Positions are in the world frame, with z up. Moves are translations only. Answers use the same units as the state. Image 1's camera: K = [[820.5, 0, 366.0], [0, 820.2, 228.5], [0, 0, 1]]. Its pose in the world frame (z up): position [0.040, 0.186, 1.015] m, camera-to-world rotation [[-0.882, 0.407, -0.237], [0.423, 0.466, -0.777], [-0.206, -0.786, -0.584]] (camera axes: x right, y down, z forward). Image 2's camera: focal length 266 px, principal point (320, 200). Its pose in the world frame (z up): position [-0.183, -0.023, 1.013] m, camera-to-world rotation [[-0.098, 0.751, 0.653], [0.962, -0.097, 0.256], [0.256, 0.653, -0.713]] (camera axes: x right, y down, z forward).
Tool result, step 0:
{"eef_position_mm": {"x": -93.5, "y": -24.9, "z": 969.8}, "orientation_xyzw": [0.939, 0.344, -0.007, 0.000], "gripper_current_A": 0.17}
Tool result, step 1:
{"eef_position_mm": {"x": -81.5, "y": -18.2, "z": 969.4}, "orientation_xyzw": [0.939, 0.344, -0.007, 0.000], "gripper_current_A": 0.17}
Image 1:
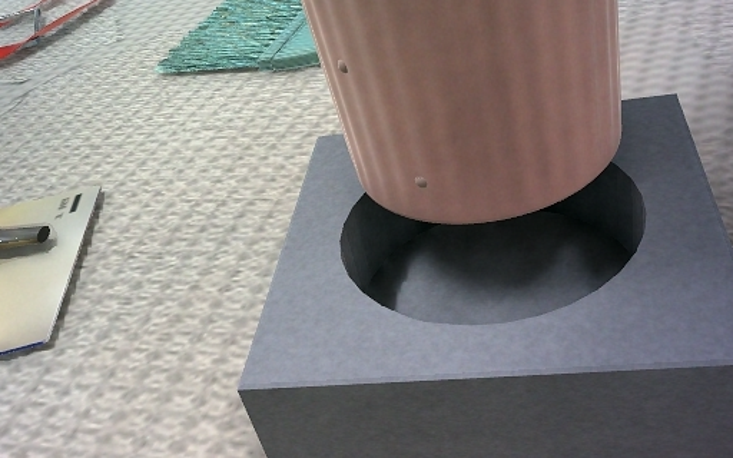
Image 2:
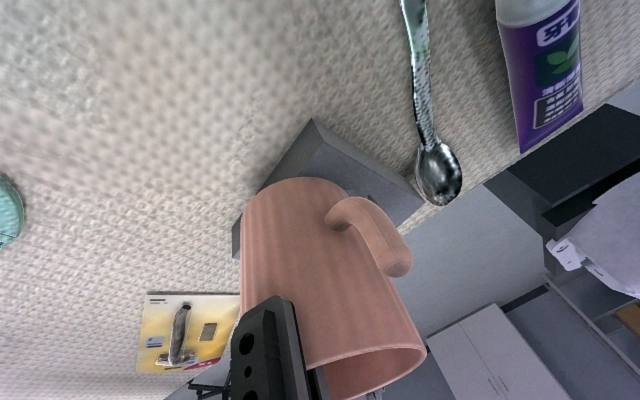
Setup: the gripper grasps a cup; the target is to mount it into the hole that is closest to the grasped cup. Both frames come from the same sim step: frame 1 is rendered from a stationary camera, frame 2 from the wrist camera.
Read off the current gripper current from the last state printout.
0.17 A
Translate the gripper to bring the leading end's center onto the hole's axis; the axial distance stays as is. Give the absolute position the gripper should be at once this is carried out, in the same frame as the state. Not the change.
{"x": -64.2, "y": 9.3, "z": 969.4}
